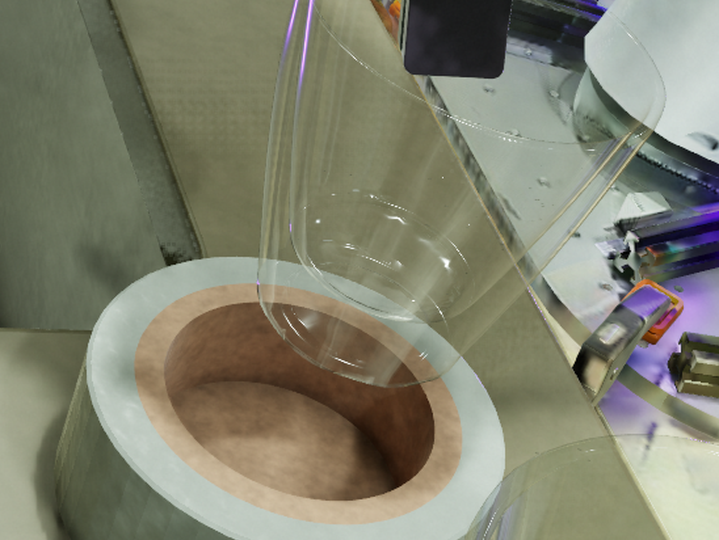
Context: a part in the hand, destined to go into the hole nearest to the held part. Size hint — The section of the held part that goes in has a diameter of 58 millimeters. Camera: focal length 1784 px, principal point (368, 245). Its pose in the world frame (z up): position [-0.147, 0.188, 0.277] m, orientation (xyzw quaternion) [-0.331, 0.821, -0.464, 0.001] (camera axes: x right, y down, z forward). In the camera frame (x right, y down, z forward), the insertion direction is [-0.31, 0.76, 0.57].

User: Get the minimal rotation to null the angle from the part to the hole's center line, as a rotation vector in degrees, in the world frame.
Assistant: [-1, 2, 0]
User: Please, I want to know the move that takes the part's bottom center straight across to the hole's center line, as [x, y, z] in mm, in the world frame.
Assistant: [-2.4, 18.5, 0.0]
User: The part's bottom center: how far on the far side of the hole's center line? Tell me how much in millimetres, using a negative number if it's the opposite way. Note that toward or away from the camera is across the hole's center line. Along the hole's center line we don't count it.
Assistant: 18.0
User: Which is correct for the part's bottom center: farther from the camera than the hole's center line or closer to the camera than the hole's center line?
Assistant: farther
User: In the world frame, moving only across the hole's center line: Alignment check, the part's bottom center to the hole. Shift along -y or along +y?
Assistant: +y
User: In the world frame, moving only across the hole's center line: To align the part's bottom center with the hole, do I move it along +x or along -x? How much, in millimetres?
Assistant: 2.4 mm -x
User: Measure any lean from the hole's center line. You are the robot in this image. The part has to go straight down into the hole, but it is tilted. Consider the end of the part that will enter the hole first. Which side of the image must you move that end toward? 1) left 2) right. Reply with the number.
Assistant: 2
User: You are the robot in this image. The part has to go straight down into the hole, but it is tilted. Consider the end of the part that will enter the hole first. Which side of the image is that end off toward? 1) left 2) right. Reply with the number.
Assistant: 1
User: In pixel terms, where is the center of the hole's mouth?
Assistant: (301, 395)
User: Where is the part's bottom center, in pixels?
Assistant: (357, 316)
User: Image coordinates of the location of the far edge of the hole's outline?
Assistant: (334, 316)
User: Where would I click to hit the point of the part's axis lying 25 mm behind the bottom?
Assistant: (397, 229)
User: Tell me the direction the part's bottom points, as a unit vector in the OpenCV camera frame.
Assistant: [-0.34, 0.75, 0.56]
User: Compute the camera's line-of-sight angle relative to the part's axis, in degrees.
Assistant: 54
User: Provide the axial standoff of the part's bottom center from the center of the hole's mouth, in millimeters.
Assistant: 11.5
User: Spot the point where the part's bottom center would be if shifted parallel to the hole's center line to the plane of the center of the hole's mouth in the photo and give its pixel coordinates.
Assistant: (341, 355)
